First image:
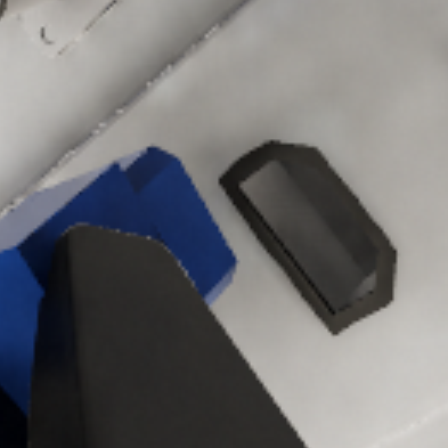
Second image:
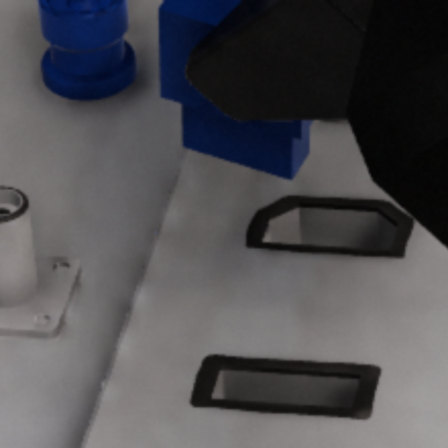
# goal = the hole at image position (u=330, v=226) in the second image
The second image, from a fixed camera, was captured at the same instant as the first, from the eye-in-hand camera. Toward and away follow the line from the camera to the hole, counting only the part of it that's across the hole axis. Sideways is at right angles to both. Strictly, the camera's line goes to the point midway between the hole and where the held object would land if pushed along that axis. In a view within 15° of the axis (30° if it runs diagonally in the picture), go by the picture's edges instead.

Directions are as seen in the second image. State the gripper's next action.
Tilt the held plug's back end 3 deg left and 8 deg farther from the camera, pivoting on its leading end. Shift the held plug 10.5 mm right. Then guide it straight in.
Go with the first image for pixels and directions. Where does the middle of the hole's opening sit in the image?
(313, 231)
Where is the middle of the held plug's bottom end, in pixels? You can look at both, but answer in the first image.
(178, 219)
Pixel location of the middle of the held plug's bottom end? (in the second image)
(248, 145)
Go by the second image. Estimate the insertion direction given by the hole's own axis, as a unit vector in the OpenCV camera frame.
[0.05, 0.79, 0.61]
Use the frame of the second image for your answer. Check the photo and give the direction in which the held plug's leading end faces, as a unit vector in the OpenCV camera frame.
[-0.01, 0.69, 0.72]
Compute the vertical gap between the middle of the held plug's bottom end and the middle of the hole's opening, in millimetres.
15.0
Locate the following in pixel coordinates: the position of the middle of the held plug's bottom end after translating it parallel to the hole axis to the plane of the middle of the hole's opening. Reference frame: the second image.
(255, 233)
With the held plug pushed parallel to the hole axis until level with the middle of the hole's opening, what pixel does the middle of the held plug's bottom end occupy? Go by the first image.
(241, 171)
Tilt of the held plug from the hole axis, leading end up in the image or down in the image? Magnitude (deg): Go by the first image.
4 deg up
